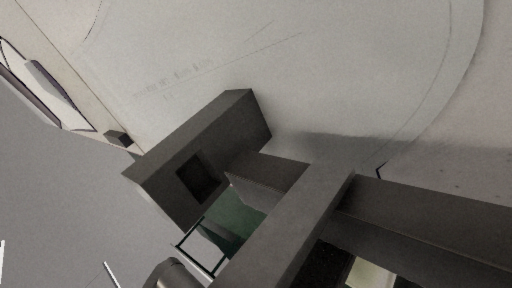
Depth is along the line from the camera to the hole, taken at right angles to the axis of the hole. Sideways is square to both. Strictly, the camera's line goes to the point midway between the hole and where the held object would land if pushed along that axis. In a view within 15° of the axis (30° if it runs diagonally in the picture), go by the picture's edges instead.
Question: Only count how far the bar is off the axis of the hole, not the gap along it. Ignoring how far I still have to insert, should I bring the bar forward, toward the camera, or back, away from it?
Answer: I should bring it forward.

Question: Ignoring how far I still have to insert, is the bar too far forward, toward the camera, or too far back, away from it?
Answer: It's too far back.

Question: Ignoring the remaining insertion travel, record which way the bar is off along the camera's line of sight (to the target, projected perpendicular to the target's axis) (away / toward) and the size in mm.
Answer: Away, 22 mm

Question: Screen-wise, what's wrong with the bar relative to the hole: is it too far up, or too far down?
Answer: It's too far up on the screen.

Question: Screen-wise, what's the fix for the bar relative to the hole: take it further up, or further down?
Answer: Take it further down on the screen.

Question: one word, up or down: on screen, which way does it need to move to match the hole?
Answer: down
